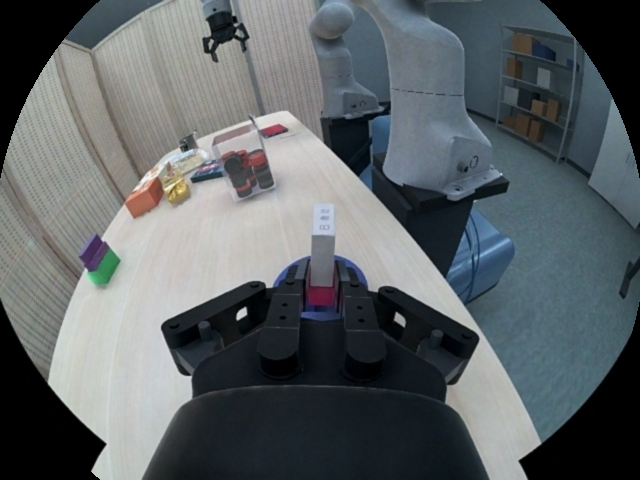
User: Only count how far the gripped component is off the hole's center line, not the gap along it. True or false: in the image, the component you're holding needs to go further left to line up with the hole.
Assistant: True
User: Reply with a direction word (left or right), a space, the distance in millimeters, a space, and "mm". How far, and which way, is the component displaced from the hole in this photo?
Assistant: right 4.2 mm
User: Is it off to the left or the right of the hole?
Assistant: right
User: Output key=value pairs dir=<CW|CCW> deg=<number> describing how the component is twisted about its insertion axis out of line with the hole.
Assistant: dir=CCW deg=4
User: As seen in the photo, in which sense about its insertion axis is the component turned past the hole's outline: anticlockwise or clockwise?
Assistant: anticlockwise
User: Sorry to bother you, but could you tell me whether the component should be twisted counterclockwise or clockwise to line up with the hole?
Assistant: Clockwise
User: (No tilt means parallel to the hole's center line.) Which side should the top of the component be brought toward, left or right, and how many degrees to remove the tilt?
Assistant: Left, 11°
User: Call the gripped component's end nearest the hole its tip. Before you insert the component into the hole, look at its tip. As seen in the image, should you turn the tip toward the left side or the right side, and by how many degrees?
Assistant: The right side, 11 degrees
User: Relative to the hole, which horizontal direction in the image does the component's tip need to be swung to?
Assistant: Right
